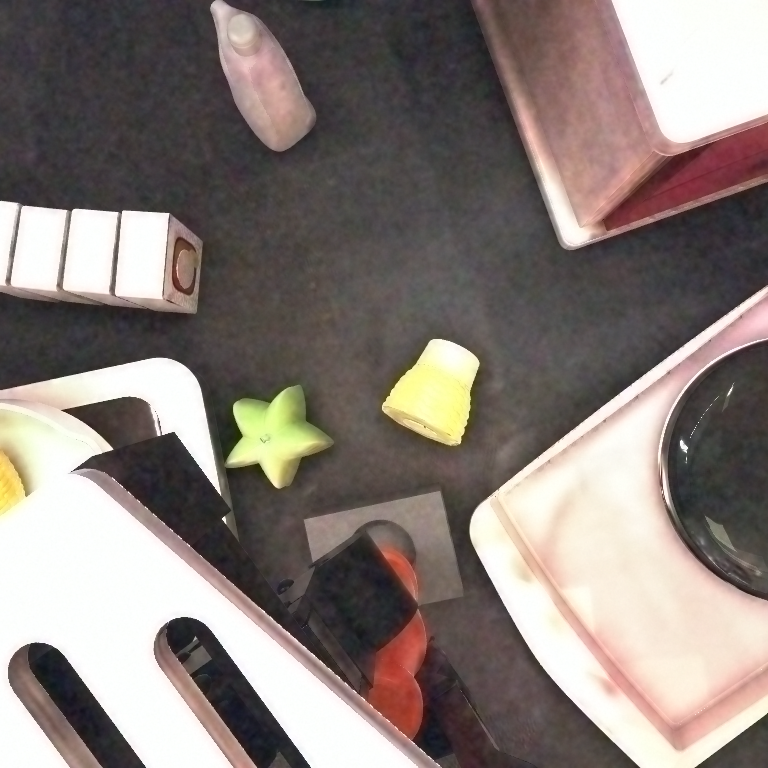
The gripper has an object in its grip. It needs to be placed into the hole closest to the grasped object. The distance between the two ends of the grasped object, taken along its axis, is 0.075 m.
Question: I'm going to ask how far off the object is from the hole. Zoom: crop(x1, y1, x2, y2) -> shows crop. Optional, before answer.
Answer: crop(180, 438, 510, 768)
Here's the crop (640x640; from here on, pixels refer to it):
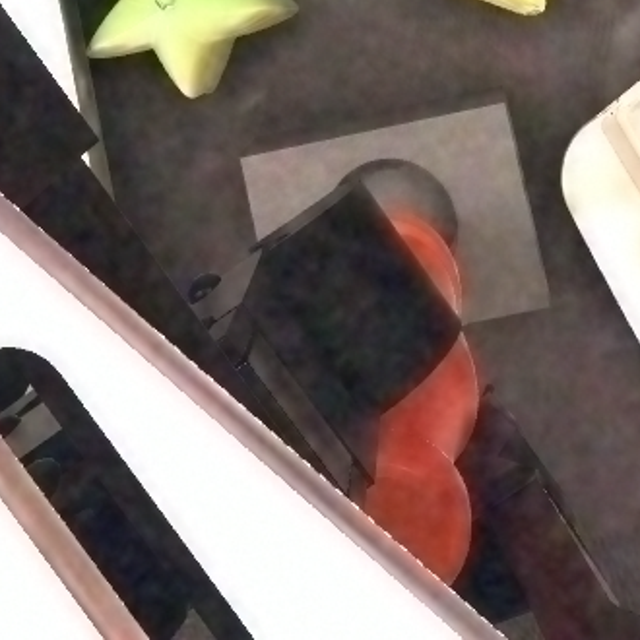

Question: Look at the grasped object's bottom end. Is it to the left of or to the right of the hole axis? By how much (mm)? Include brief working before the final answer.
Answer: Leading end at (383, 283), hole at (390, 228)
Gap along the axis ≈ 35.0 mm
Pushed straight in, it lands at (393, 230)
Its miss has a component of 2.8 px to the right
Scale that way ≈ 4.41 px/mm
Offset = 2.8 / 4.41 = 0.6 mm
Final answer: 0.6 mm right

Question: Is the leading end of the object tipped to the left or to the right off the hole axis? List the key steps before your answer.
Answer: Leading end at (383, 283)
50 mm back along its center line: (382, 426)
If it were straight, that would be at (361, 401)
The difference has a component of 25.9 px to the right
At about 6.92 px/mm, that's 25.9 / 6.92 = 3.7 mm
Its back end leans asin(3.7 / 50) = 4° that way, so its leading end points to the left
Final answer: left

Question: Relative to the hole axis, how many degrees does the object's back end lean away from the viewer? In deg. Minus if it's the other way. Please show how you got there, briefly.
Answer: If it were straight, the object would be seen about 19° from end-on
It's seen about 23° from end-on
Its back end leans 23 - 19 = 4° away from the viewer, so its leading end points toward the viewer
Final answer: +4
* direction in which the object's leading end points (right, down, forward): [-0.01, -0.04, 1.00]
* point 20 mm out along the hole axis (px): (385, 256)
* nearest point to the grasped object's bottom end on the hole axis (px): (380, 281)
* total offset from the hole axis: 0.7 mm
